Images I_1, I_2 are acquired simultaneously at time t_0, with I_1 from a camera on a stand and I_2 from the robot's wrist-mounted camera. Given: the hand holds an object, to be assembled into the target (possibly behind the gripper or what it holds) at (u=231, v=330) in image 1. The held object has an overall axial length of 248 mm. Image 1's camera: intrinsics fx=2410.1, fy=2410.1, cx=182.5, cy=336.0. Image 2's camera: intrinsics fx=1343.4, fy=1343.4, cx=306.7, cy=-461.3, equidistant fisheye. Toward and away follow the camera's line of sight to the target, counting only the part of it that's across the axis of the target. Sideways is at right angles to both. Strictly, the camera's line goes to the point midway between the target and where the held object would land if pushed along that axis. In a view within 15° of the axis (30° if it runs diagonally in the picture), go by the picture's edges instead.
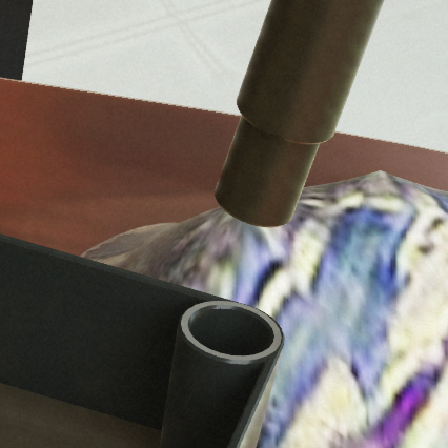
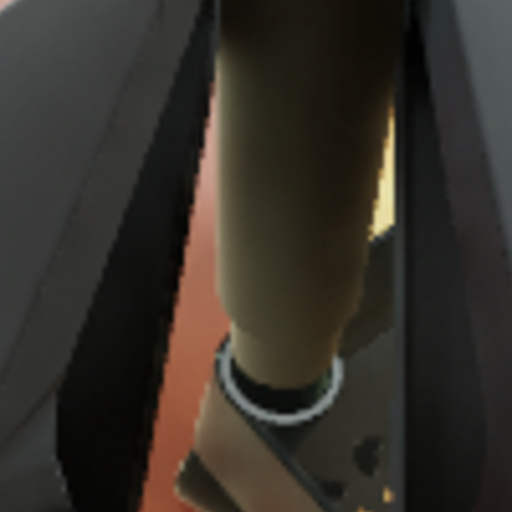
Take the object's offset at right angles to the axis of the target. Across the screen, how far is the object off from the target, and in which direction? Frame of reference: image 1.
0.7 mm to the left
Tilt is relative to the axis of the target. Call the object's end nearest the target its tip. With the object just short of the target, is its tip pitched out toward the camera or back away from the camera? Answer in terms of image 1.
Out toward the camera
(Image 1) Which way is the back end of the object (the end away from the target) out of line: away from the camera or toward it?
Away from the camera
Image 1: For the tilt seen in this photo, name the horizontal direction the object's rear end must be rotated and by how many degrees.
Left, 7°
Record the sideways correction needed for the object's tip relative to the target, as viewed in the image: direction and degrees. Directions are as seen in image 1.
Right, 7°
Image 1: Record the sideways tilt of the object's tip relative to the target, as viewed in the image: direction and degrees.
Left, 7°
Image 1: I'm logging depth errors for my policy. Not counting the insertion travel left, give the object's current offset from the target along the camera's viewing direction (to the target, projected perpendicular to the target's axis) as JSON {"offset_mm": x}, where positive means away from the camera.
{"offset_mm": 5.6}
